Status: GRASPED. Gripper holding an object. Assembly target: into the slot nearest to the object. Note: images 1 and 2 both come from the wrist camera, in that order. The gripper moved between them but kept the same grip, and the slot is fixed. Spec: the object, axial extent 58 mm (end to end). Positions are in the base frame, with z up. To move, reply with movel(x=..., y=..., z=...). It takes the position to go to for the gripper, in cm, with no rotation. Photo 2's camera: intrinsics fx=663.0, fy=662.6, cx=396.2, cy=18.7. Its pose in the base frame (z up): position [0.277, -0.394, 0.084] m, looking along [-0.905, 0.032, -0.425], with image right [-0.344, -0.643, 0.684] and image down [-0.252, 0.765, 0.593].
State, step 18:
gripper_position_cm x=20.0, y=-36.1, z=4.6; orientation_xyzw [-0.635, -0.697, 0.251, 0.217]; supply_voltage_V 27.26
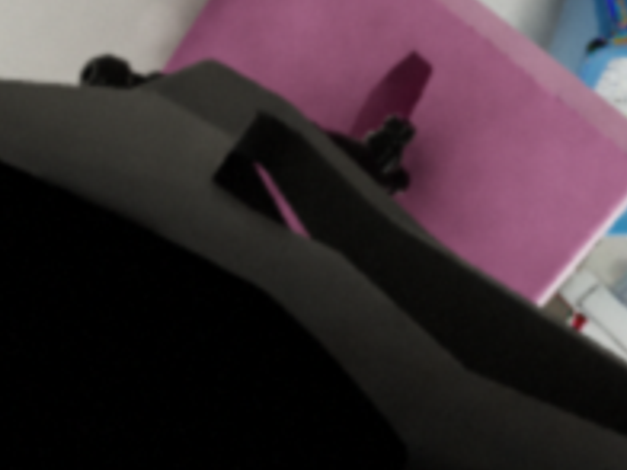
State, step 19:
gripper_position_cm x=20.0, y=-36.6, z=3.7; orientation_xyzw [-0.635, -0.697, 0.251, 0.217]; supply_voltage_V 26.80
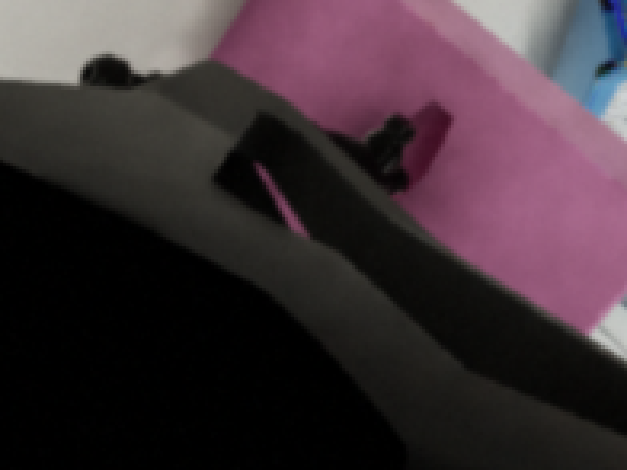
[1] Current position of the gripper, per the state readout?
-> x=20.0, y=-36.6, z=3.7
